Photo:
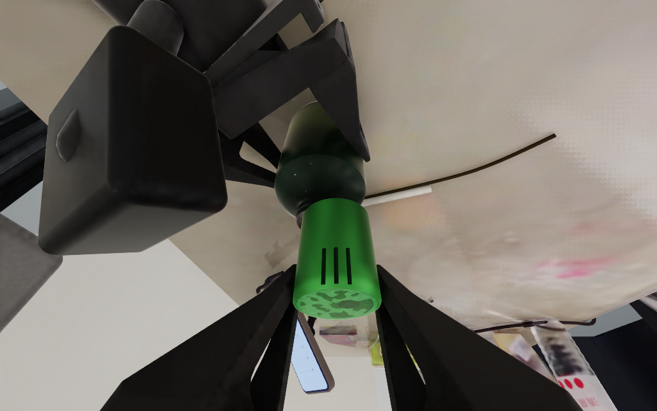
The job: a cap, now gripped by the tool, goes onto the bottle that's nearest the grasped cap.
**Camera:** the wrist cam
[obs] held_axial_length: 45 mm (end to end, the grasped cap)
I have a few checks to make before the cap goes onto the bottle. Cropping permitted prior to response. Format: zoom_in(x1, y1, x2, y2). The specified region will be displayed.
zoom_in(240, 150, 430, 340)
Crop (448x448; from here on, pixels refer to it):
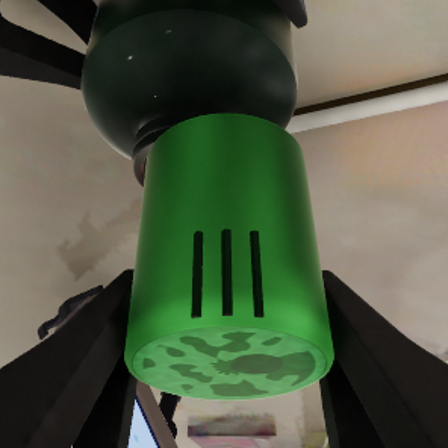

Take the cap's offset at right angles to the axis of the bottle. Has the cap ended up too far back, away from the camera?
No

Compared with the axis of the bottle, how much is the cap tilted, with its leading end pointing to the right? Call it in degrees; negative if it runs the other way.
-1

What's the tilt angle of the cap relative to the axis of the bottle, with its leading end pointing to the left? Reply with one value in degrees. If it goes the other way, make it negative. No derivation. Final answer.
+1
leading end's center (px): (225, 168)
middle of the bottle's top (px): (183, 175)
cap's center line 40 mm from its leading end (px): (228, 338)
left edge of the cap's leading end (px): (146, 165)
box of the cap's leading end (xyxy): [146, 111, 304, 213]
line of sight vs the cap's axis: 50°
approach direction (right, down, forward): [0.03, -0.73, 0.68]
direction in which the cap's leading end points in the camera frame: [0.01, -0.72, 0.69]
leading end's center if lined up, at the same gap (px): (183, 186)
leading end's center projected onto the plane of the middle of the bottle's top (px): (225, 156)
